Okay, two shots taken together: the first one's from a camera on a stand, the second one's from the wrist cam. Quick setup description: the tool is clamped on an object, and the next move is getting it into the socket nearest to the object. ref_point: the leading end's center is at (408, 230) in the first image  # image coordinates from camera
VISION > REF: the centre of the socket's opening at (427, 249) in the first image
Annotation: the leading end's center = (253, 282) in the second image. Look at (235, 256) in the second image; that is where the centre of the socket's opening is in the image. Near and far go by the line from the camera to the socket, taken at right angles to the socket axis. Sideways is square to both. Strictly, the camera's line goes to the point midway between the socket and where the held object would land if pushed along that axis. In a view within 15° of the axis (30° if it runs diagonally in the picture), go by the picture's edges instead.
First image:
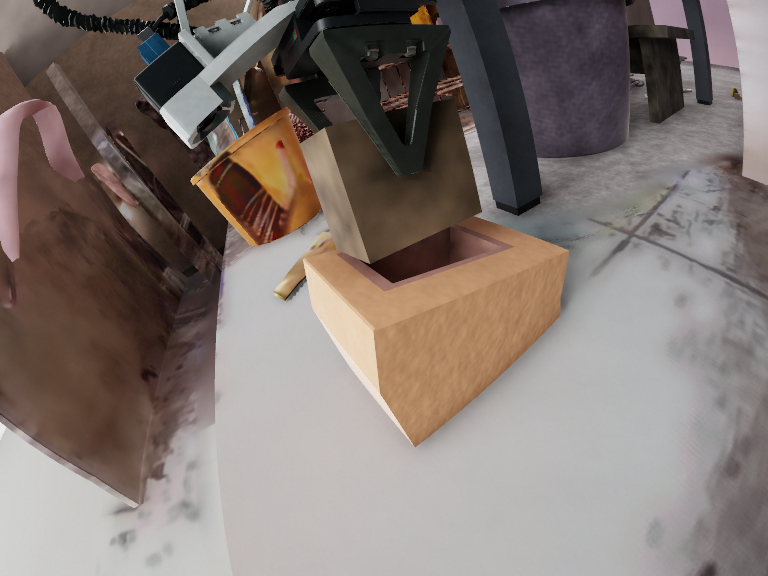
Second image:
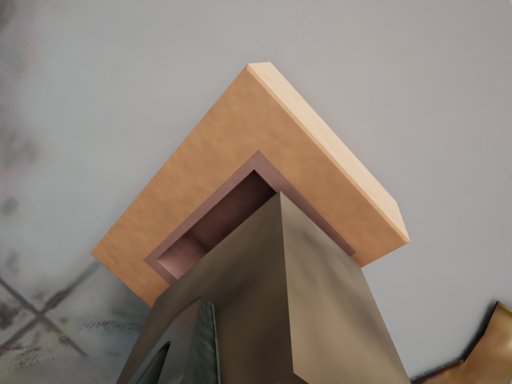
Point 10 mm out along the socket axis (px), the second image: (228, 270)
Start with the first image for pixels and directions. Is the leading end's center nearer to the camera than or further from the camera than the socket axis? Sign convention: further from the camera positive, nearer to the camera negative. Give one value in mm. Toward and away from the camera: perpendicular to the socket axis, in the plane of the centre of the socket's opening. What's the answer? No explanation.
6.2
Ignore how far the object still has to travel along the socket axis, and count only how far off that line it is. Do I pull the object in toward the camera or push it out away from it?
Pull it in toward the camera, 6.2 mm.
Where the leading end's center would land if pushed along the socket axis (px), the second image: (259, 267)
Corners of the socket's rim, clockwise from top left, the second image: (155, 259), (254, 169), (335, 253), (221, 320)
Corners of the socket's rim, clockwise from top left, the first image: (349, 253), (450, 226), (502, 247), (392, 283)
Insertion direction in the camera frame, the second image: [0.27, -0.41, 0.87]
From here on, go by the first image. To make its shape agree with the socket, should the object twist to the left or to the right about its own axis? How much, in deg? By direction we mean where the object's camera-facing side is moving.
1 deg right
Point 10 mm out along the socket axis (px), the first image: (426, 233)
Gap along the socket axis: 10.5 mm
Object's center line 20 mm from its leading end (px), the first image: (399, 199)
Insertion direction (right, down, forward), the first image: [0.07, 0.88, 0.47]
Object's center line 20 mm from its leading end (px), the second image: (250, 318)
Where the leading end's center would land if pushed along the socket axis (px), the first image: (409, 246)
